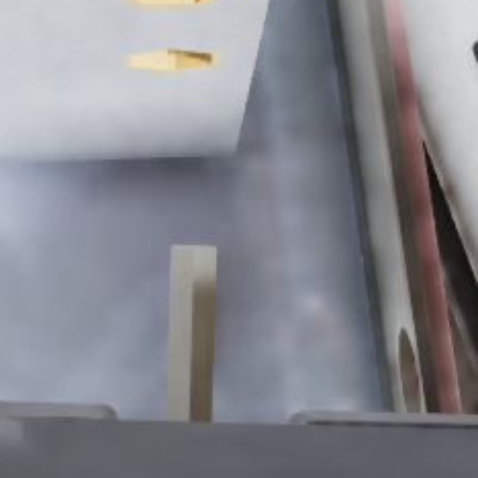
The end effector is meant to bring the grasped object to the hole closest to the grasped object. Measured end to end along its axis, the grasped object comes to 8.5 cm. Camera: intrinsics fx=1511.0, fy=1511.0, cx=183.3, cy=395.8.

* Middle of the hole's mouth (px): [171, 60]
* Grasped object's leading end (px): [193, 246]
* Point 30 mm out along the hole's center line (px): [180, 349]
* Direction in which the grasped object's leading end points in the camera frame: [0.04, -0.98, -0.19]
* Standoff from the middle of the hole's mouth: 1.96 cm
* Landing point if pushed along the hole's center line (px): [187, 55]
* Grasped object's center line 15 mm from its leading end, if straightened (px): [198, 393]
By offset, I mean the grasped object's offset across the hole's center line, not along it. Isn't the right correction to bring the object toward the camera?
No
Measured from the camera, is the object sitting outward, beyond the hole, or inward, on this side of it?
Inward
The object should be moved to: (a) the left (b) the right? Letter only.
a
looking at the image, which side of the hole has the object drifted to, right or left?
right
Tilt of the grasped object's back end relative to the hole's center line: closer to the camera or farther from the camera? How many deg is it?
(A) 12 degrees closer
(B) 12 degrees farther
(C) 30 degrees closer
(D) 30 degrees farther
B
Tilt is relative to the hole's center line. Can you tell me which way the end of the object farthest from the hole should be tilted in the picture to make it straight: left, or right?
Right
